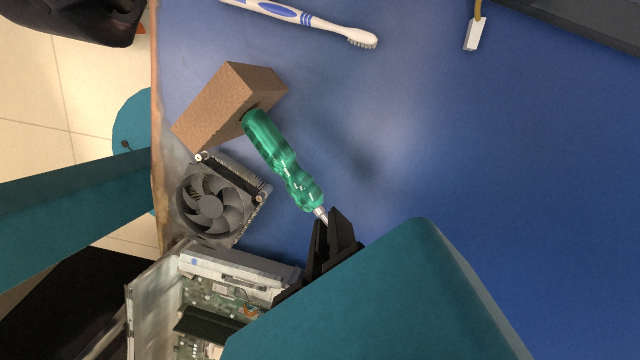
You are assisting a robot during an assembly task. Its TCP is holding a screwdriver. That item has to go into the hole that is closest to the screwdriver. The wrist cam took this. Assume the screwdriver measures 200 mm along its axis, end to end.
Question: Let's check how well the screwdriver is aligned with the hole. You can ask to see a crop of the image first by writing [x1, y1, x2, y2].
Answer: [200, 60, 320, 180]
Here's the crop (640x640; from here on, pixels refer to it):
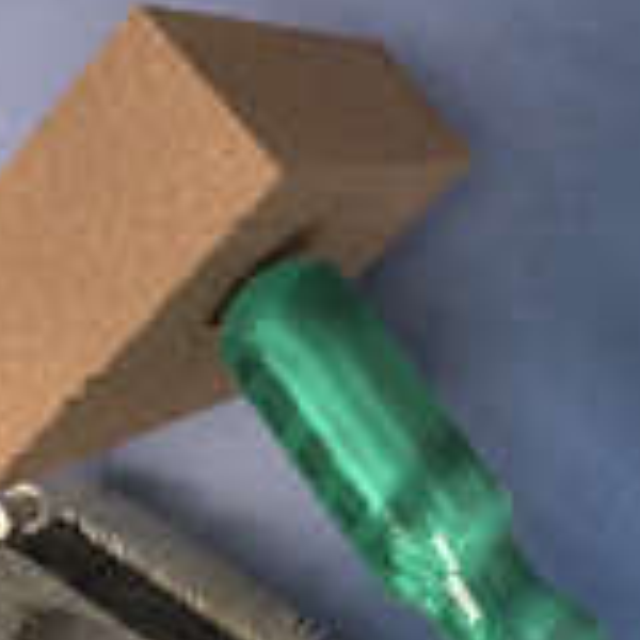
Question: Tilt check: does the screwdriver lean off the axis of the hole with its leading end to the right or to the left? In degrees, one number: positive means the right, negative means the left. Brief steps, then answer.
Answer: Leading end at (265, 294)
50 mm back along its center line: (449, 539)
If it were straight, that would be at (471, 531)
The difference has a component of 21.1 px to the left
At about 6.17 px/mm, that's 21.1 / 6.17 = 3.4 mm
Its rear end leans asin(3.4 / 50) = 4° that way, so its leading end points to the right
Answer: 4
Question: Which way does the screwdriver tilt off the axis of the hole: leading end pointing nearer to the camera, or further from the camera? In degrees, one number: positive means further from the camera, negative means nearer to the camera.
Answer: 14
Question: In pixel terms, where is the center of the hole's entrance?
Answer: (267, 272)
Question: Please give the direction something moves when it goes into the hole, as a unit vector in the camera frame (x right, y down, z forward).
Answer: [-0.64, -0.75, -0.16]
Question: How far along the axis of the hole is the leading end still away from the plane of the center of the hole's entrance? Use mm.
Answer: 1.9 mm
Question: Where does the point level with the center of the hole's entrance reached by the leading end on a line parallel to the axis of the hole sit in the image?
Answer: (256, 285)
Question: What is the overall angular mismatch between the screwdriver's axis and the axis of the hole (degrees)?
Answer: 14
